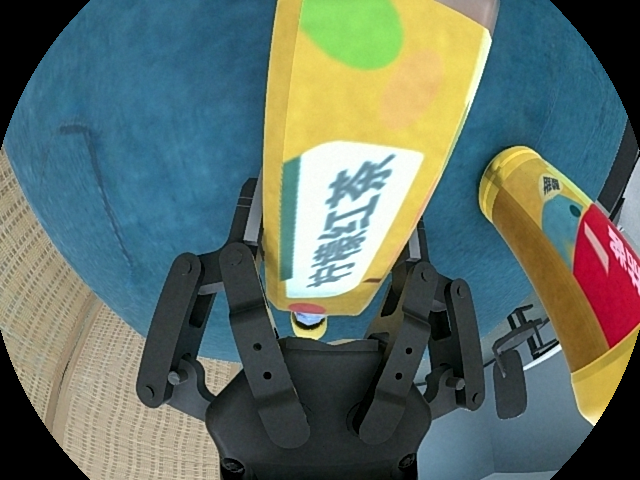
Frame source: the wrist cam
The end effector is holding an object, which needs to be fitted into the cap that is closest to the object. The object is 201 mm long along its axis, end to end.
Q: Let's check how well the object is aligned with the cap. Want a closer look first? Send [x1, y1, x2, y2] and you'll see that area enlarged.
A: [250, 260, 350, 360]
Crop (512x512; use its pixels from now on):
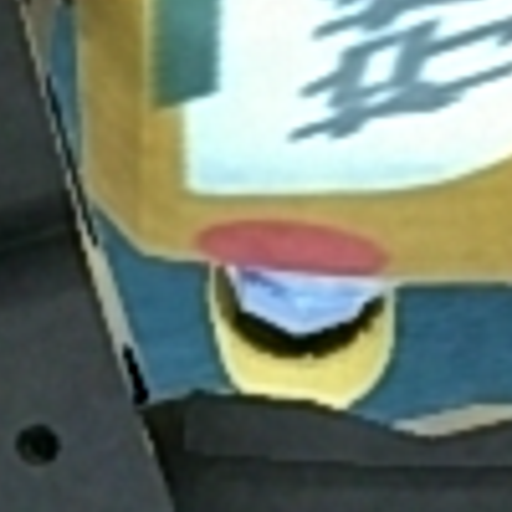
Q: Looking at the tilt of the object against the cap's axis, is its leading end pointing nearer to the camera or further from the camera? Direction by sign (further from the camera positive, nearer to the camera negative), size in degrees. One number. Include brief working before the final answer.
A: Leading end at [301, 263]
50 mm back along its center line: [349, 72]
If it were straight, that would be at [285, 55]
The difference has a component of 17.9 px nearer to the camera
At about 6.58 px/mm, that's 17.9 / 6.58 = 2.7 mm
Its tail end leans asin(2.7 / 50) = 3° that way, so its leading end points further from the camera
=> +3
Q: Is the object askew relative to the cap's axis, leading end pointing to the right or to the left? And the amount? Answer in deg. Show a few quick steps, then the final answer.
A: Leading end at [301, 263]
50 mm back along its center line: [349, 72]
If it were straight, that would be at [285, 55]
The difference has a component of 62.0 px to the right
At about 8.5 px/mm, that's 62.0 / 8.5 = 7.3 mm
Its tail end leans asin(7.3 / 50) = 8° that way, so its leading end points to the left
=> 8° left
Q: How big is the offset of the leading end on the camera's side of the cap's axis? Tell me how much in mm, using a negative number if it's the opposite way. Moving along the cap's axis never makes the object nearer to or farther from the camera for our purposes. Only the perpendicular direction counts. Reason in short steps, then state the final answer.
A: Leading end at [301, 263], cap at [300, 281]
Gap along the axis ≈ 4.6 mm
Pushed straight in, it lands at [302, 278]
Its miss has a component of 3.3 px further from the camera
Scale that way ≈ 5.59 px/mm
Offset = 3.3 / 5.59 = 0.6 mm
=> -0.6
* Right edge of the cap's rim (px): [383, 274]
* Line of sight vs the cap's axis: 29°
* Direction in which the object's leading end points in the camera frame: [-0.15, 0.70, 0.70]
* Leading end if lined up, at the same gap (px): [299, 267]
